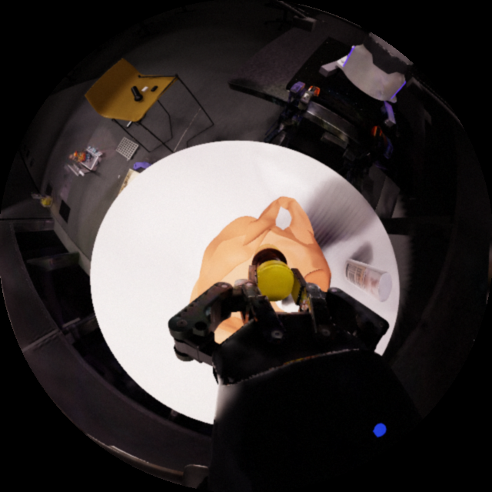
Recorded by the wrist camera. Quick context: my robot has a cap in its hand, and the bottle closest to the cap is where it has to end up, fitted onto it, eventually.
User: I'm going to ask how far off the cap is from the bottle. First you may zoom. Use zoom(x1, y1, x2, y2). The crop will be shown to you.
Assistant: zoom(230, 230, 330, 330)
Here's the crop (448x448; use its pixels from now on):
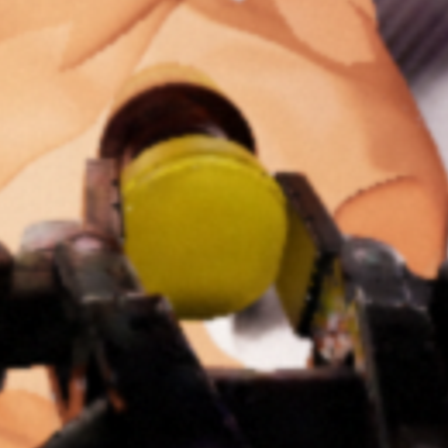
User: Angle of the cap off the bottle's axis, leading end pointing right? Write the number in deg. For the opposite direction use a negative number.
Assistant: -4
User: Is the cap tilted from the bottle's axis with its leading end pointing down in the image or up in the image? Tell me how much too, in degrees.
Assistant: 10° up
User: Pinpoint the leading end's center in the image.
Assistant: (193, 218)
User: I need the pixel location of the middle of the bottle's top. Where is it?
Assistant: (182, 183)
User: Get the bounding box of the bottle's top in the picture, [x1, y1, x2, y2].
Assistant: [124, 126, 239, 238]
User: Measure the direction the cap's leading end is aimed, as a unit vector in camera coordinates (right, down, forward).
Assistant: [0.01, -0.26, 0.97]
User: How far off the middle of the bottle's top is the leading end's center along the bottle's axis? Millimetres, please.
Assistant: Can't tell exactly when looking along the axis: probably 25 to 47 mm. A look from the side would settle it.
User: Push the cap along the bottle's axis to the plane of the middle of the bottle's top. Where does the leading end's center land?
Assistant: (184, 182)
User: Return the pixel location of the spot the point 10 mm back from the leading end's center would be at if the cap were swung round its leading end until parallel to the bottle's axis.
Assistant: (195, 231)
